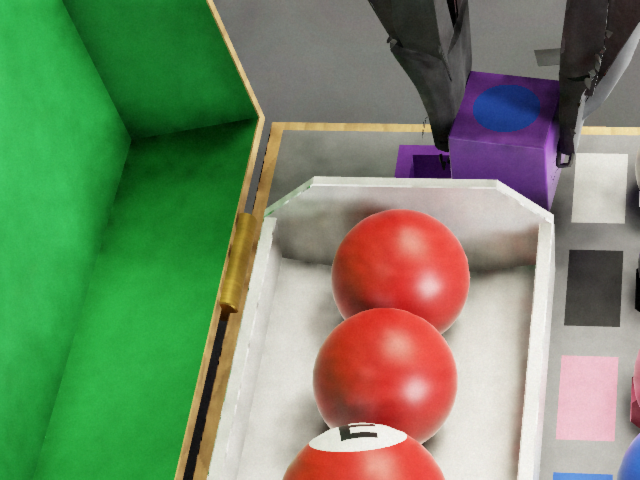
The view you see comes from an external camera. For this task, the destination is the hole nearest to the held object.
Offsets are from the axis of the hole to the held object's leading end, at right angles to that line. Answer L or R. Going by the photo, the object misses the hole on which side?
R

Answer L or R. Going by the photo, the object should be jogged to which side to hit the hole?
L

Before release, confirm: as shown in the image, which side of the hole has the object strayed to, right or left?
Right

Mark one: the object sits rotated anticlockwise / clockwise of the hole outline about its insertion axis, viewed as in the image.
clockwise

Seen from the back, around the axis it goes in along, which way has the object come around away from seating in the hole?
Clockwise

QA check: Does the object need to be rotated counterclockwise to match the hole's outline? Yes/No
Yes

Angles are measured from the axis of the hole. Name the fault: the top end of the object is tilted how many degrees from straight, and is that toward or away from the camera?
5 degrees toward the camera

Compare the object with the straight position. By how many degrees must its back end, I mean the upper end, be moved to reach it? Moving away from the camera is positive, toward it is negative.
+5°

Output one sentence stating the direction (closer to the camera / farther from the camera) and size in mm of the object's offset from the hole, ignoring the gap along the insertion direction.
The object is 2.8 mm closer to the camera.

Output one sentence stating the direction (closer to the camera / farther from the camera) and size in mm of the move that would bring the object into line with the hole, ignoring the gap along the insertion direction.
Move it 2.8 mm farther from the camera.

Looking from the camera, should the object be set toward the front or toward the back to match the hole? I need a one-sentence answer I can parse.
It should be set toward the back.
